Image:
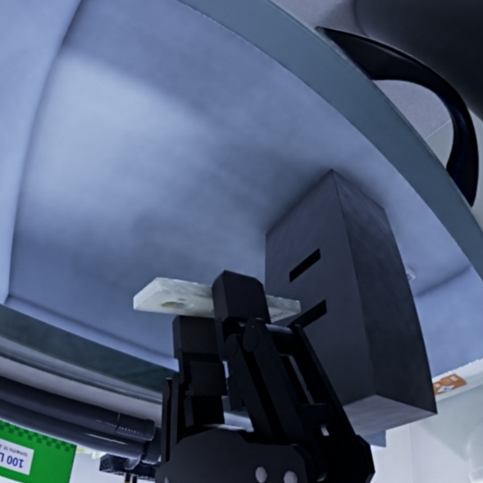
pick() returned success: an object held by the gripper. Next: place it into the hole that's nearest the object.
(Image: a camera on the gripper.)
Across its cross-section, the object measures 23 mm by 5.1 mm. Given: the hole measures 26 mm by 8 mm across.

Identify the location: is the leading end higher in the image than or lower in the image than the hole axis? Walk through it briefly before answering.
Leading end at [283, 313], hole at [307, 317]
Gap along the axis ≈ 14.2 mm
Pushed straight in, it lands at [306, 323]
Its miss has a component of 5.3 px toward the bottom of the picture
Scale that way ≈ 2.05 px/mm
Offset = 5.3 / 2.05 = 2.6 mm
Answer: Lower

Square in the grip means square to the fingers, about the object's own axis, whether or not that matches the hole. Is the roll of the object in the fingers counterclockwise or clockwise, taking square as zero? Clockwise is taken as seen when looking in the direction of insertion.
Clockwise

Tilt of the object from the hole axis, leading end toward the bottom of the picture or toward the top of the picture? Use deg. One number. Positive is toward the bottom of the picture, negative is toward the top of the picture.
-11

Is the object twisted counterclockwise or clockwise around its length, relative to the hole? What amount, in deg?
11 degrees clockwise

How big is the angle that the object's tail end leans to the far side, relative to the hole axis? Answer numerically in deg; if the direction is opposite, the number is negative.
-15

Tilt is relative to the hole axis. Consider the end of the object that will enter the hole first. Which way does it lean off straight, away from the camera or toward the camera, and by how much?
Away from the camera, 15°

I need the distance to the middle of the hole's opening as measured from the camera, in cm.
16.4 cm

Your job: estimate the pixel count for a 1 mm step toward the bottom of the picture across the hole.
2.0

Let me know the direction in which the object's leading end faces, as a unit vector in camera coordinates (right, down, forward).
[0.79, 0.08, 0.60]
